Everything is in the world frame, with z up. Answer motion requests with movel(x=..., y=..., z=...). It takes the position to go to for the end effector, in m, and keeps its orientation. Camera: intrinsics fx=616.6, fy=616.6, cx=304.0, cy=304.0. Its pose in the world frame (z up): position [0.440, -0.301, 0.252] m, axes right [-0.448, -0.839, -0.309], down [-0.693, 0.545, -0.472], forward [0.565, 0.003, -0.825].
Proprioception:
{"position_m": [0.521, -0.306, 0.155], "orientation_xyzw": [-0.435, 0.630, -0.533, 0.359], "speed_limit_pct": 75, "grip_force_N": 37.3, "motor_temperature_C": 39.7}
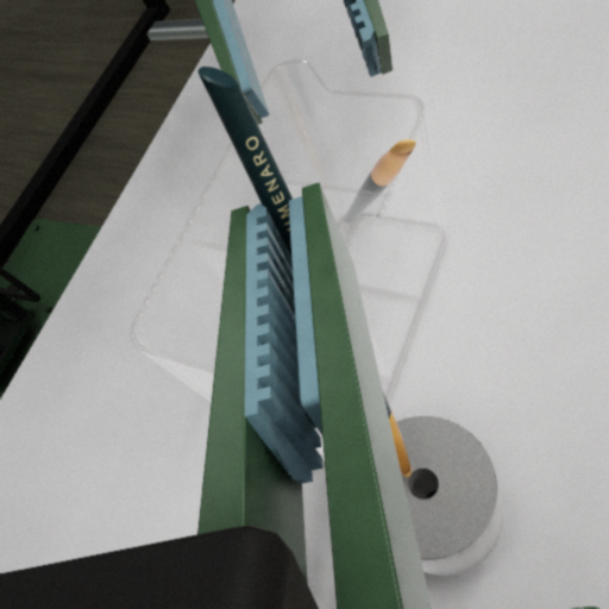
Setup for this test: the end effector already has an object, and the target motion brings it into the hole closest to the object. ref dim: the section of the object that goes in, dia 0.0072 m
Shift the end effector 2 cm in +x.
movel(x=0.541, y=-0.306, z=0.155)

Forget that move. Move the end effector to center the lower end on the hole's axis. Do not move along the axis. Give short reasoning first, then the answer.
Now at [0.521, -0.306, 0.155]
Move by [-0.004, -0.003, 0.000]
x: 0.521 - 0.004 = 0.517
y: -0.306 - 0.003 = -0.309
z: 0.155 + 0.000 = 0.155
So: movel(x=0.517, y=-0.309, z=0.155)
